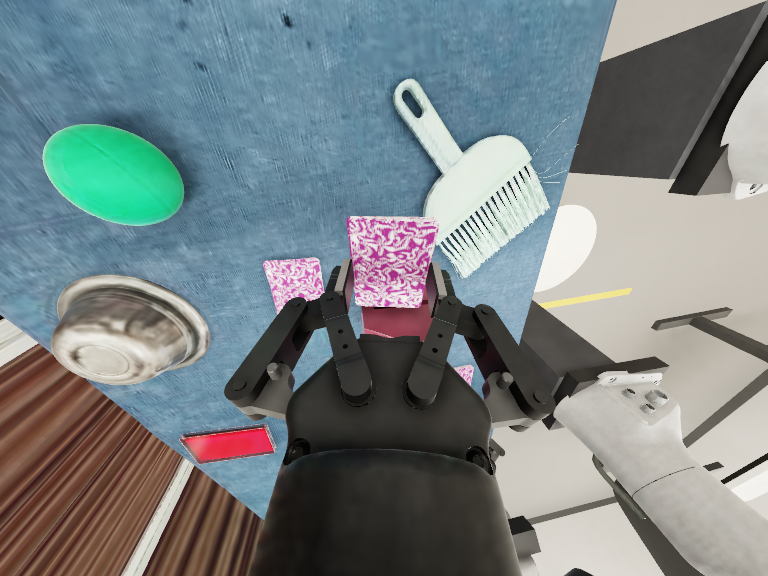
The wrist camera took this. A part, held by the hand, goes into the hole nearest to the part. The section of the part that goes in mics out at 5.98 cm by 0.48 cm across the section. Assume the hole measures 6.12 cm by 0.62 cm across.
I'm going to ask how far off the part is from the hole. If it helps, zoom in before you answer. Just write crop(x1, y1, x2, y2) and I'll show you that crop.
crop(270, 170, 470, 370)
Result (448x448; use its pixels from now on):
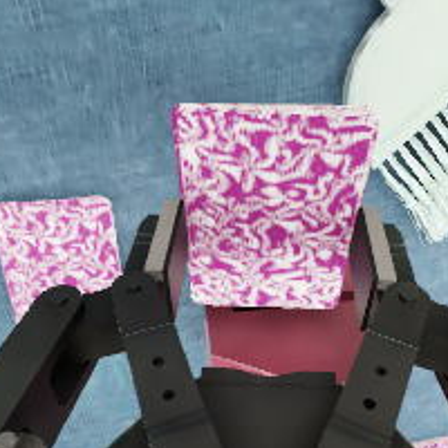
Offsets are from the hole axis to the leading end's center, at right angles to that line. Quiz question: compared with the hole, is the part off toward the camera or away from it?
Toward it
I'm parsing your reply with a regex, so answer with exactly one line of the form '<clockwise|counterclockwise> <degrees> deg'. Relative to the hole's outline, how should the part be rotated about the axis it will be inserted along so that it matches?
counterclockwise 10 deg
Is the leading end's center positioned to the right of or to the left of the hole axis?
Left
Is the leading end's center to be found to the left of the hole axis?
Yes
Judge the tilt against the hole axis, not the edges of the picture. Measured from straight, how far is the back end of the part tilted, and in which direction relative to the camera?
5°, toward the camera
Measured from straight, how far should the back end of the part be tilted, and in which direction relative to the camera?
5°, away from the camera
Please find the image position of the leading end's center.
(265, 303)
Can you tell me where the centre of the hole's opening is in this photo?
(300, 300)
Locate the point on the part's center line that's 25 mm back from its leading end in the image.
(267, 261)
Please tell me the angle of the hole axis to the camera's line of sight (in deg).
44
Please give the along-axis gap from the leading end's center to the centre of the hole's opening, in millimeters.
10.1
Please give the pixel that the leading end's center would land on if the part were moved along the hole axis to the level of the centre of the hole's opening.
(264, 319)
